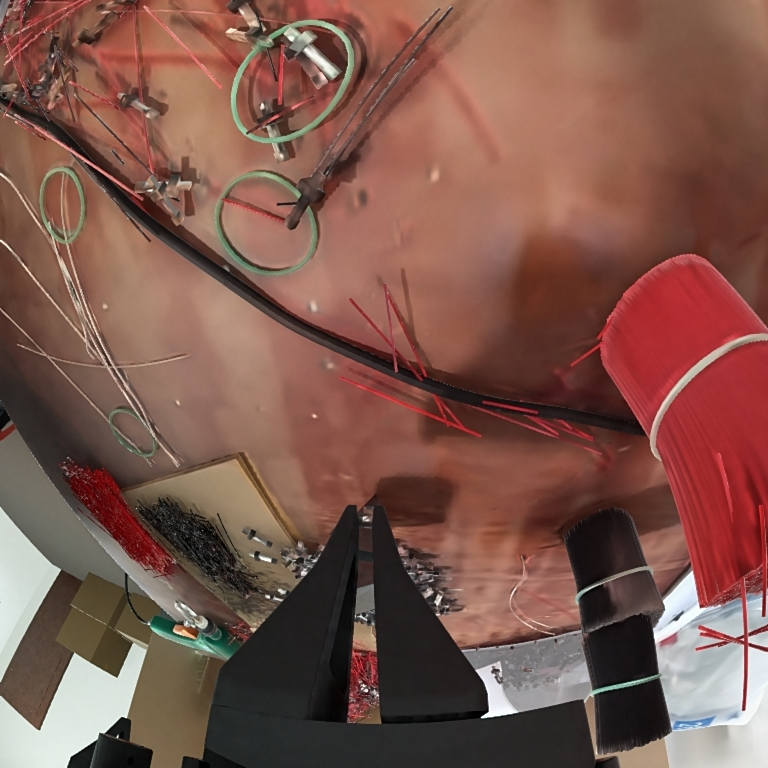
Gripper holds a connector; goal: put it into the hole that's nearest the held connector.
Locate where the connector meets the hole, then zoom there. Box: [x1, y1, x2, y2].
[300, 440, 420, 560]
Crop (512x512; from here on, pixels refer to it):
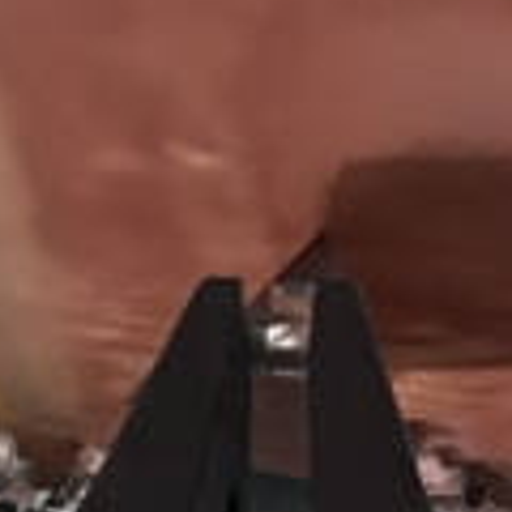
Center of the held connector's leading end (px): [281, 368]
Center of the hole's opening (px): [268, 493]
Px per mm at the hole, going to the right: 10.3
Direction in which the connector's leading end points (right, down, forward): [-0.09, 0.60, 0.80]
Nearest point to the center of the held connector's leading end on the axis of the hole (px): [283, 366]
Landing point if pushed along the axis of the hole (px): [266, 494]
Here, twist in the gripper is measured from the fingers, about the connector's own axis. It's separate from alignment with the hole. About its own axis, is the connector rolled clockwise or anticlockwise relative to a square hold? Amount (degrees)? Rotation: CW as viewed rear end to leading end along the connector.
0 deg
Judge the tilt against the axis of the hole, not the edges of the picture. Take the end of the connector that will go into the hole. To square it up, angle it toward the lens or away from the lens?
Toward the lens
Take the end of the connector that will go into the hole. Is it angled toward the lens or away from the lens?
Away from the lens
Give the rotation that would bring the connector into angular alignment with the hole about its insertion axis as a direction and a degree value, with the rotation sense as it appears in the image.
clockwise 10 deg
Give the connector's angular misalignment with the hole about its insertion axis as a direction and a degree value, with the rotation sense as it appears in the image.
anticlockwise 10 deg
